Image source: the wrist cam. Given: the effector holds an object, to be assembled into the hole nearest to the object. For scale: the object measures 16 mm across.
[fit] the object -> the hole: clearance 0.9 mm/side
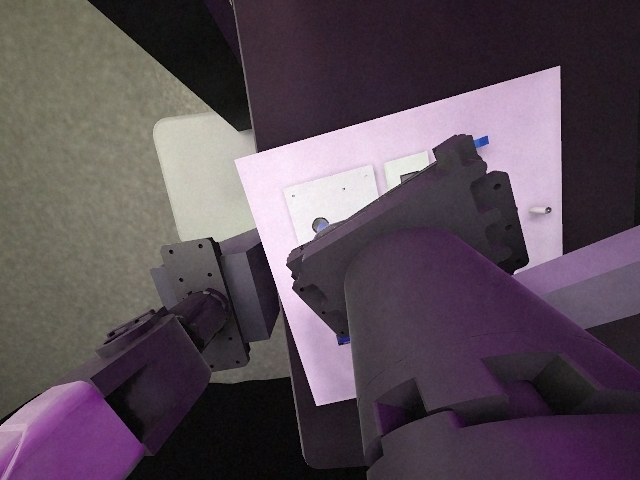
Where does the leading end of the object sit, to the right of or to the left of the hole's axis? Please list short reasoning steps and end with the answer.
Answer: Leading end at (324, 228), hole at (320, 225)
Gap along the axis ≈ 24.5 mm
Pushed straight in, it lands at (323, 226)
Its miss has a component of 3.2 px to the right
Scale that way ≈ 0.8 px/mm
Offset = 3.2 / 0.8 = 4.0 mm
Final answer: Right
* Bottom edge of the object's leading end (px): (323, 235)
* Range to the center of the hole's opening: 23.4 cm
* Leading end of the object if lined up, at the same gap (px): (320, 228)
